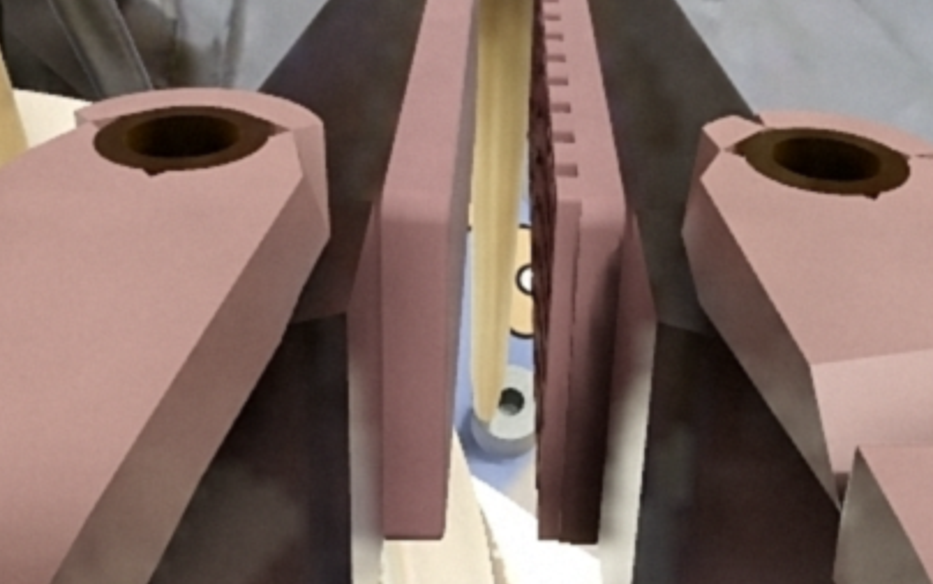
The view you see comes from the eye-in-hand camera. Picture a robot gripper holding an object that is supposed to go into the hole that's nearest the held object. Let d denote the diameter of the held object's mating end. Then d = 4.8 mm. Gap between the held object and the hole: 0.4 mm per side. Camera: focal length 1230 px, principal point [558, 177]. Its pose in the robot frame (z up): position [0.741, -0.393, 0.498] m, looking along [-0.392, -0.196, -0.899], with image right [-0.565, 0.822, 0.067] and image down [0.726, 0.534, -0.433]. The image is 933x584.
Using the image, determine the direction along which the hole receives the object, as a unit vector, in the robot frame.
[0.00, 0.00, -1.00]

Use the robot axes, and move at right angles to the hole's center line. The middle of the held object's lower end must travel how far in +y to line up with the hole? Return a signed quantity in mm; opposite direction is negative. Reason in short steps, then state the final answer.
Move right ≈ 4.6 mm, along [-0.57, 0.82, 0.00]
Move down in the image ≈ -4.1 mm, along [0.82, 0.57, 0.00]
y: 4.6 × 0.82 + -4.1 × 0.57 = 1.4 mm
Answer: 1.4

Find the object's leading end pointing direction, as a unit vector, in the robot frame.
[0.03, 0.02, -1.00]

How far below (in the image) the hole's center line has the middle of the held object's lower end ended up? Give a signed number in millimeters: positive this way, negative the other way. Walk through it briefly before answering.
Leading end at [486, 413], hole at [510, 401]
Gap along the axis ≈ 6.4 mm
Pushed straight in, it lands at [486, 422]
Its miss has a component of 20.8 px down in the image
Scale that way ≈ 5.1 px/mm
Offset = 20.8 / 5.1 = 4.1 mm
Answer: 4.1

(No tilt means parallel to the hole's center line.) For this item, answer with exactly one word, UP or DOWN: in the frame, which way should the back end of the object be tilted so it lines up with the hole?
DOWN

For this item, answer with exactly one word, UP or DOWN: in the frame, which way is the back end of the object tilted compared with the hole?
UP
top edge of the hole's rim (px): [510, 387]
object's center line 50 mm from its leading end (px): [490, 314]
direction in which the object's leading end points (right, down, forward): [-0.07, 0.47, 0.88]
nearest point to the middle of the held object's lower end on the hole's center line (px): [511, 392]
